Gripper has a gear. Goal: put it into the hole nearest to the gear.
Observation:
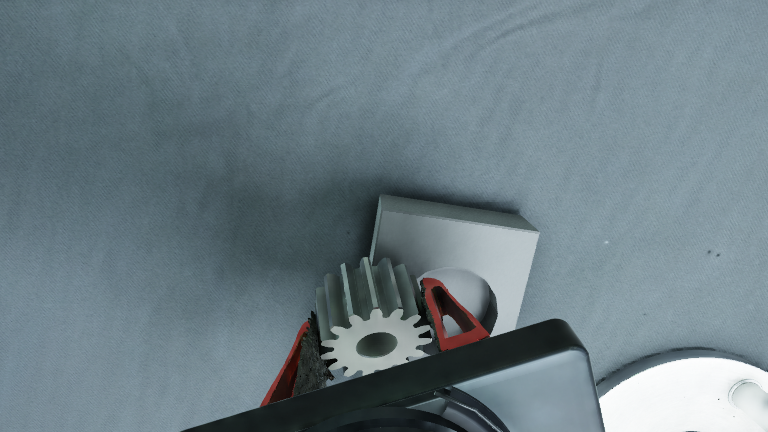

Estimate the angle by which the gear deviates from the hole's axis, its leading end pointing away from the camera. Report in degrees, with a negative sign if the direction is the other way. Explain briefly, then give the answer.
If it were straight, the gear would be seen about 24° from end-on
It's seen about 49° from end-on
Its rear end leans 49 - 24 = 25° away from the camera, so its leading end points towards the camera
=> -25
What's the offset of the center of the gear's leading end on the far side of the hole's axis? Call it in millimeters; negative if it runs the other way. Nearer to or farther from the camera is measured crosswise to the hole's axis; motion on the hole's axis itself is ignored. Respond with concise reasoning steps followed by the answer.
Leading end at (366, 293), hole at (448, 313)
Gap along the axis ≈ 11.3 mm
Pushed straight in, it lands at (366, 282)
Its miss has a component of 44.3 px towards the camera
Scale that way ≈ 2.12 px/mm
Offset = 44.3 / 2.12 = 20.9 mm
=> -20.9
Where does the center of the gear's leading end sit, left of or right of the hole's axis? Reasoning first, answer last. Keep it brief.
Leading end at (366, 293), hole at (448, 313)
Gap along the axis ≈ 11.3 mm
Pushed straight in, it lands at (366, 282)
Its miss has a component of 75.0 px left
Scale that way ≈ 2.31 px/mm
Offset = 75.0 / 2.31 = 32.5 mm
=> Left
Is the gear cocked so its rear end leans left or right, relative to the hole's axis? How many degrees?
4° right
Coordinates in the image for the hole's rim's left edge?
(399, 322)
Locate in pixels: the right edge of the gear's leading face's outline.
(417, 281)
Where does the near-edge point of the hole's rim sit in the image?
(441, 267)
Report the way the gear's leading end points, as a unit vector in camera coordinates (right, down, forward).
[-0.18, -0.63, 0.75]
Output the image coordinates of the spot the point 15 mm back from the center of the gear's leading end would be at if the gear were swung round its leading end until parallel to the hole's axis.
(366, 310)
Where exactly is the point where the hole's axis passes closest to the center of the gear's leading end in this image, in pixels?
(452, 325)
